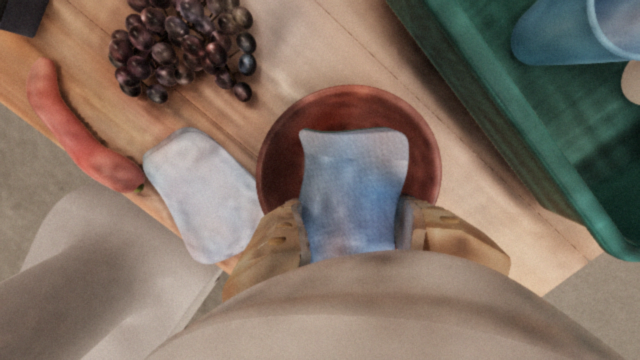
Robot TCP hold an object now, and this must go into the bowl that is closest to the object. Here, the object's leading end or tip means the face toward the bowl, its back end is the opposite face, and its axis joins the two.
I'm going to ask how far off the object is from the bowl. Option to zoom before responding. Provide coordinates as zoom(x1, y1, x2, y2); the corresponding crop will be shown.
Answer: zoom(180, 10, 510, 340)
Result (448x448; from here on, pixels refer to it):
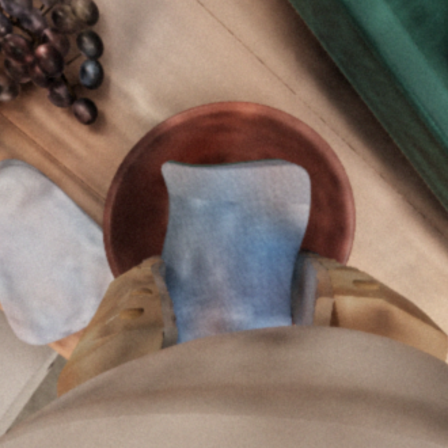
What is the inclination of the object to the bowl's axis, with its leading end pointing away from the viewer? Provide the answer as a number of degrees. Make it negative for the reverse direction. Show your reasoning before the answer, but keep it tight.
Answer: If it were straight, the object would be seen about 20° from end-on
It's seen about 23° from end-on
Its back end leans 23 - 20 = 3° away from the viewer, so its leading end points toward the viewer
Answer: -3
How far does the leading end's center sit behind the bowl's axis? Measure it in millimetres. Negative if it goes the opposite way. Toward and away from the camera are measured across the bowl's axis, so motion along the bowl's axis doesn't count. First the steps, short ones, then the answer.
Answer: Leading end at (228, 263), bowl at (224, 234)
Gap along the axis ≈ 9.7 mm
Pushed straight in, it lands at (227, 258)
Its miss has a component of 23.7 px away from the viewer
Scale that way ≈ 1.59 px/mm
Offset = 23.7 / 1.59 = 14.9 mm
Answer: 14.9
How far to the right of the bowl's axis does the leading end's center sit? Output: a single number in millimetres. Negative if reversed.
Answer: 0.5
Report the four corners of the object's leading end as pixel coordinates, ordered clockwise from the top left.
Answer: (166, 159), (298, 159), (281, 352), (172, 346)
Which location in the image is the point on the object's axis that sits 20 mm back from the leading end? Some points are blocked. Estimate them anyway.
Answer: (229, 278)
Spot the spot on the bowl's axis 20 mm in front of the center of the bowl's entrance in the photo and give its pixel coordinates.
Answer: (225, 244)
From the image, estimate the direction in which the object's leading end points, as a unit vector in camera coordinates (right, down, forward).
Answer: [0.09, -0.29, 0.95]
